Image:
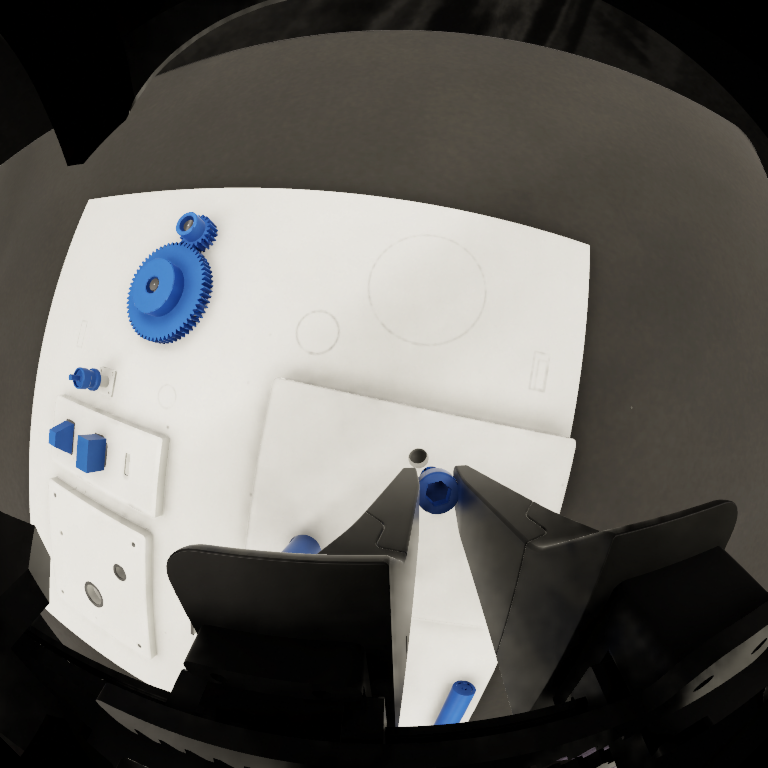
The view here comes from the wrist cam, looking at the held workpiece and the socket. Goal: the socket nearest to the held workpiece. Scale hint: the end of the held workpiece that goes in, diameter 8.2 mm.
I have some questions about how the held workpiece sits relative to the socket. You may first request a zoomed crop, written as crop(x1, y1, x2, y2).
crop(370, 420, 470, 520)
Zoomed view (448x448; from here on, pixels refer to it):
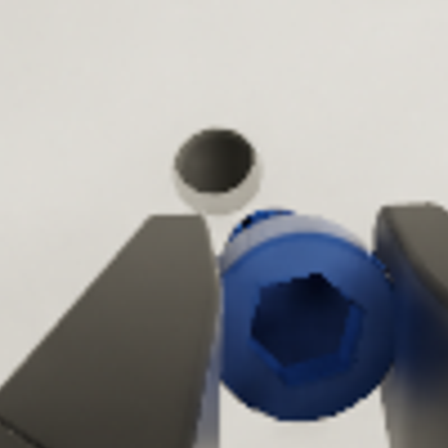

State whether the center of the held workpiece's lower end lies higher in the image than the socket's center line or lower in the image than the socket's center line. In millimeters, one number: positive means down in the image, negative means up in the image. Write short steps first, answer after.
Leading end at (272, 255), socket at (217, 172)
Gap along the axis ≈ 33.2 mm
Pushed straight in, it lands at (252, 195)
Its miss has a component of 23.1 px down in the image
Scale that way ≈ 9.68 px/mm
Offset = 23.1 / 9.68 = 2.4 mm
Answer: +2.4

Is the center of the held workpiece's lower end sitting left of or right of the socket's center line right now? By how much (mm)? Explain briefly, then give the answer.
Leading end at (272, 255), socket at (217, 172)
Gap along the axis ≈ 33.2 mm
Pushed straight in, it lands at (252, 195)
Its miss has a component of 35.5 px right
Scale that way ≈ 9.83 px/mm
Offset = 35.5 / 9.83 = 3.6 mm
Answer: right, 3.6 mm

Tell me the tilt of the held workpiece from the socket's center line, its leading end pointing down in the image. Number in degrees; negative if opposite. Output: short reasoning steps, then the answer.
Leading end at (272, 255)
20 mm back along its center line: (292, 302)
If it were straight, that would be at (289, 309)
The difference has a component of 6.8 px up in the image
At about 13.96 px/mm, that's 6.8 / 13.96 = 0.5 mm
Its tail end leans asin(0.5 / 20) = 1° that way, so its leading end points down in the image
Answer: +1

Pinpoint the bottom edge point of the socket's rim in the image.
(216, 215)

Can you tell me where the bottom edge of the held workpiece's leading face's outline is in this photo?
(271, 305)

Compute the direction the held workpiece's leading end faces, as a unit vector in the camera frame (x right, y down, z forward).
[0.06, 0.09, 0.99]
